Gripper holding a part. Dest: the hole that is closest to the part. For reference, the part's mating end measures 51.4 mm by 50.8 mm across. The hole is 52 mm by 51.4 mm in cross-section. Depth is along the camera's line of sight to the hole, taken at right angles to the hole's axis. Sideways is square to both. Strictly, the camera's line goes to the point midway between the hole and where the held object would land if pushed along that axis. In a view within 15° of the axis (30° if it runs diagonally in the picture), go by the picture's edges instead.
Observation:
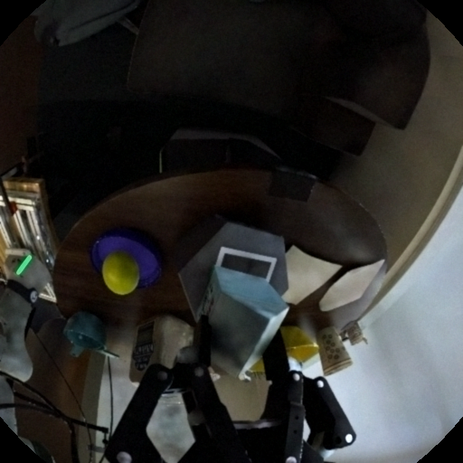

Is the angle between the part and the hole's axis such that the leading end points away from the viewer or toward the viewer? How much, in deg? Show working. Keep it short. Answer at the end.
Leading end at [230, 296]
50 mm back along its center line: [242, 328]
If it were straight, that would be at [254, 327]
The difference has a component of 6.6 px toward the viewer
At about 0.98 px/mm, that's 6.6 / 0.98 = 6.7 mm
Its back end leans asin(6.7 / 50) = 8° that way, so its leading end points away from the viewer
Answer: away, 8°
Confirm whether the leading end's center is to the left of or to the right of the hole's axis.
left
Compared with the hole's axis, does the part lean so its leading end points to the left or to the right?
right
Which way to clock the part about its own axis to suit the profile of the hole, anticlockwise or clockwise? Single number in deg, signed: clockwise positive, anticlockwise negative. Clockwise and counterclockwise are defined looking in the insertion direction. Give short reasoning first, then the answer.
Across its leading end, its midline runs from [204, 289] to [255, 302]
Matched to the hole, that would run from [204, 291] to [255, 301]
So it's rolled about 3° clockwise
Answer: -3
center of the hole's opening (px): [241, 283]
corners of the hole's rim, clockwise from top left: [224, 252], [271, 262], [255, 308], [208, 304]
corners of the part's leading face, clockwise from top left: [213, 263], [265, 278], [245, 323], [196, 312]
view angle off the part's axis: 29°
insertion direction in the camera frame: [-0.35, -0.19, 0.92]
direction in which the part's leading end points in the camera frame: [-0.17, -0.16, 0.97]
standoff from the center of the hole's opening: 7.1 mm
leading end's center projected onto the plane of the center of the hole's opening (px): [228, 293]
